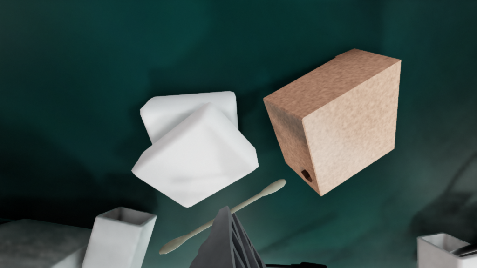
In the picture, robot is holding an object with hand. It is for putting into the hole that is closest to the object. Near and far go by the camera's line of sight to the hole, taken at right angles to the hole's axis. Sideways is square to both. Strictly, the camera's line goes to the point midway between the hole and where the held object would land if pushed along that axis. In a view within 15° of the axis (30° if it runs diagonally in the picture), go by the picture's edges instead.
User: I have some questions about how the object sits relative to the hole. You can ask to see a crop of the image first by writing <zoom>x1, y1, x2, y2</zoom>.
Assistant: <zoom>220, 130, 320, 230</zoom>
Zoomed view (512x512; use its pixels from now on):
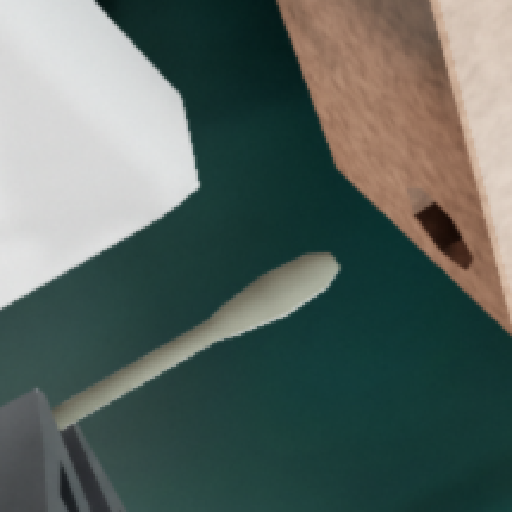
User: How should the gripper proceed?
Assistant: Swing the object's tail end 2° toward the bottom of the picture, pivoting on its leading end. Move the object 2.6 mm toward the bottom of the picture and 2.6 mm to the far side. Then push it straight in.
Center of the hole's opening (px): (438, 227)
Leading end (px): (334, 260)
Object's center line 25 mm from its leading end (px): (117, 384)
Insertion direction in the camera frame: [0.86, -0.50, 0.11]
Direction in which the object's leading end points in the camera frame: [0.88, -0.47, 0.08]
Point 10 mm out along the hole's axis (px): (358, 277)
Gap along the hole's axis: 11.7 mm
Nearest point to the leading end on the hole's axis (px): (345, 286)
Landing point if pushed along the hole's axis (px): (428, 201)
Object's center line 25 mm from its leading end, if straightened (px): (122, 393)
